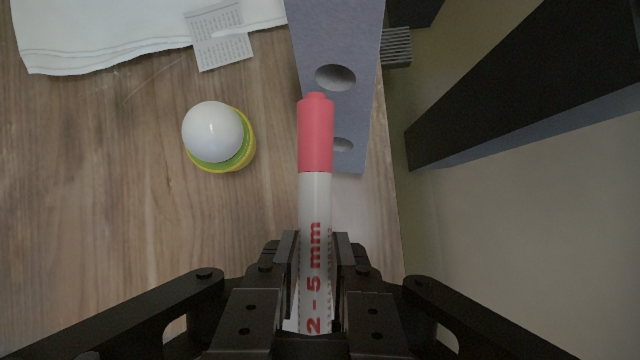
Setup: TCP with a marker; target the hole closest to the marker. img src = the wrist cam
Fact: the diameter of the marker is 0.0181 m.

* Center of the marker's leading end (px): (315, 94)
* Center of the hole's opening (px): (335, 78)
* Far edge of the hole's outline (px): (332, 90)
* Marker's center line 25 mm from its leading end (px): (315, 145)
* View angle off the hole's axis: 52°
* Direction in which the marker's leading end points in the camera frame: [0.00, -0.99, 0.11]
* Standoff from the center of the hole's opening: 11 mm
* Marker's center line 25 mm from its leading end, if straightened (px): (307, 140)
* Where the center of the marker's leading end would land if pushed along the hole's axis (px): (318, 76)
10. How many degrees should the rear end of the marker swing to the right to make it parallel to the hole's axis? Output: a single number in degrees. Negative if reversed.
-9
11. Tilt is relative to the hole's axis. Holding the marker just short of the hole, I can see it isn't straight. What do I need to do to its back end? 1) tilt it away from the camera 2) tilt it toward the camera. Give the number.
2
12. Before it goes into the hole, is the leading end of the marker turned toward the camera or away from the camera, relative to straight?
toward
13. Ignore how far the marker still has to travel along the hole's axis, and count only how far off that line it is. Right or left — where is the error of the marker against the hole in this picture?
Left
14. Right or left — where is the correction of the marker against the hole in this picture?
Right
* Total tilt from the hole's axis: 17°
